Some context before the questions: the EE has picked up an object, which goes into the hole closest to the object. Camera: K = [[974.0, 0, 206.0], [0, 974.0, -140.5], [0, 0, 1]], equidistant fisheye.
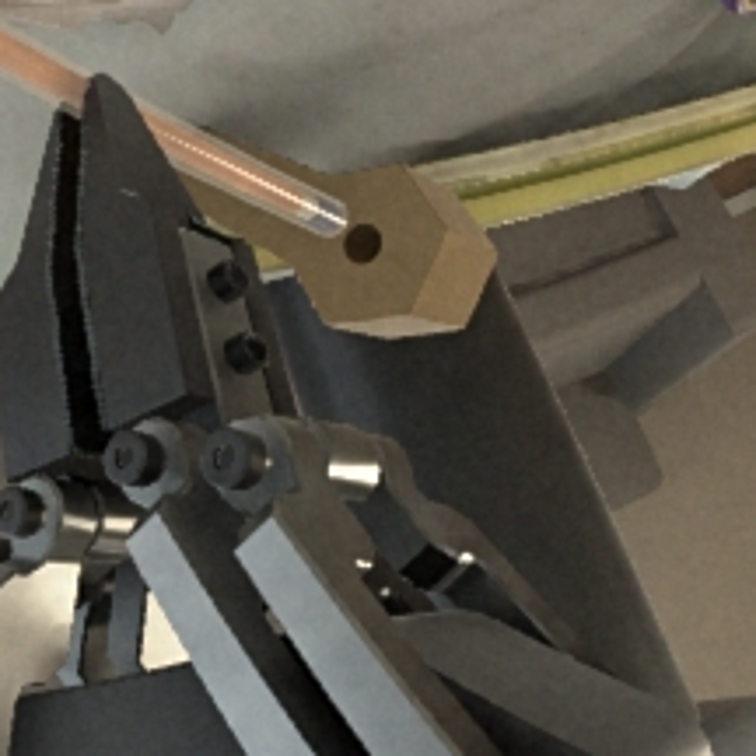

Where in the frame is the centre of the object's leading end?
(333, 220)
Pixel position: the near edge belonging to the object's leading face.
(348, 225)
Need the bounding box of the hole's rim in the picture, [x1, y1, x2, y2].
[343, 223, 382, 264]
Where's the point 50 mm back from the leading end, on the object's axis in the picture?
(162, 135)
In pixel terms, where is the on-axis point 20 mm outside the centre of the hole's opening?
(321, 228)
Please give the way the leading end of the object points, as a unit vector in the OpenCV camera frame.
[0.65, 0.52, 0.55]
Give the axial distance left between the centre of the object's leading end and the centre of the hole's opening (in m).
0.033 m
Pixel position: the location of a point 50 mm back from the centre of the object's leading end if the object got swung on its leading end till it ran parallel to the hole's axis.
(187, 157)
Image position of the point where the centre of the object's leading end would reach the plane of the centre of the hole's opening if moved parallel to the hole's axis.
(401, 247)
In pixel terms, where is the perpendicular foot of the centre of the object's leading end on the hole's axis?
(291, 216)
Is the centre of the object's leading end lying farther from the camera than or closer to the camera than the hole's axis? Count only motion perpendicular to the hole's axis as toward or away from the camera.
Closer
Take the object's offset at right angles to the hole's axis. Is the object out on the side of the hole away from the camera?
No
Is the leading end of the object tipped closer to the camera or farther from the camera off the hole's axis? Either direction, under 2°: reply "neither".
Closer
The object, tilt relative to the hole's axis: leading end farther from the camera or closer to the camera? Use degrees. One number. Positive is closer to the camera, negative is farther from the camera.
8
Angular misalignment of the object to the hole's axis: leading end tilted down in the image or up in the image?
Down
